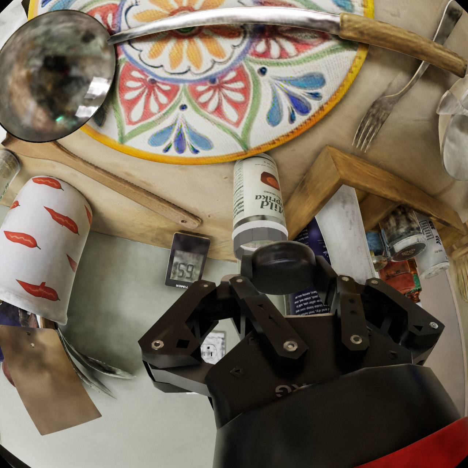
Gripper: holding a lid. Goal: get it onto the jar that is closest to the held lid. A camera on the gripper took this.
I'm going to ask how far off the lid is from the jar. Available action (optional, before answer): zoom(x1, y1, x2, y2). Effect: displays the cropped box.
zoom(190, 150, 360, 320)
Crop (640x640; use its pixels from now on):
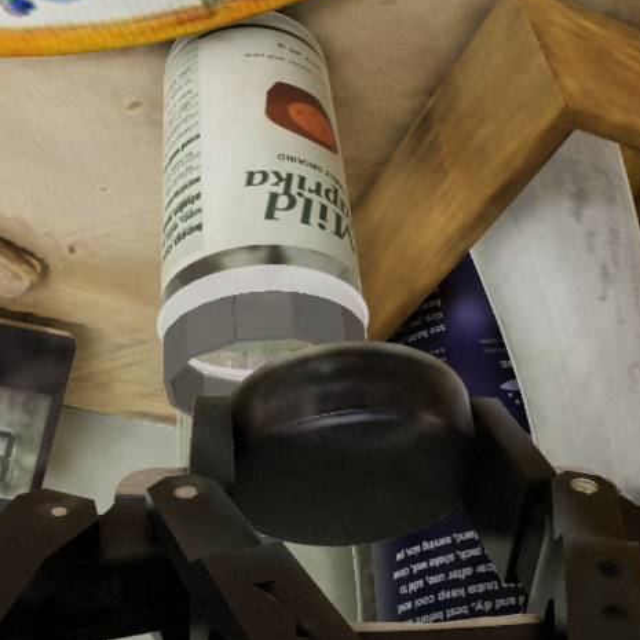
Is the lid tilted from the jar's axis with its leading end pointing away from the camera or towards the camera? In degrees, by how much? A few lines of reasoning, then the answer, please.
Leading end at [345, 422]
10 mm back along its center line: [349, 463]
If it were straight, that would be at [349, 467]
The difference has a component of 3.6 px towards the camera
At about 1.81 px/mm, that's 3.6 / 1.81 = 2.0 mm
Its rear end leans asin(2.0 / 10) = 12° that way, so its leading end points away from the camera
Answer: away, 12°
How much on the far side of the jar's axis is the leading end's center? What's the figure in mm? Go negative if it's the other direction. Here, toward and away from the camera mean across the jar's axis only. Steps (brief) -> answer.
Leading end at [345, 422], jar at [267, 387]
Gap along the axis ≈ 12.5 mm
Pushed straight on, it lands at [339, 368]
Its miss has a component of 13.0 px towards the camera
Scale that way ≈ 2.12 px/mm
Offset = 13.0 / 2.12 = 6.1 mm
Answer: -6.1
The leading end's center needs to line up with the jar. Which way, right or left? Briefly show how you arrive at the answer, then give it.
Leading end at [345, 422], jar at [267, 387]
Gap along the axis ≈ 12.5 mm
Pushed straight on, it lands at [339, 368]
Its miss has a component of 73.9 px right
Scale that way ≈ 4.65 px/mm
Offset = 73.9 / 4.65 = 15.9 mm
Answer: left
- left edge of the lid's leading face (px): [220, 432]
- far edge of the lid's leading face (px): [345, 487]
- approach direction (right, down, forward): [0.00, -0.85, 0.53]
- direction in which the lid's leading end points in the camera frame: [0.04, -0.73, 0.68]
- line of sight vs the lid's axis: 55°
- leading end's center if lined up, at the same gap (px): [270, 440]
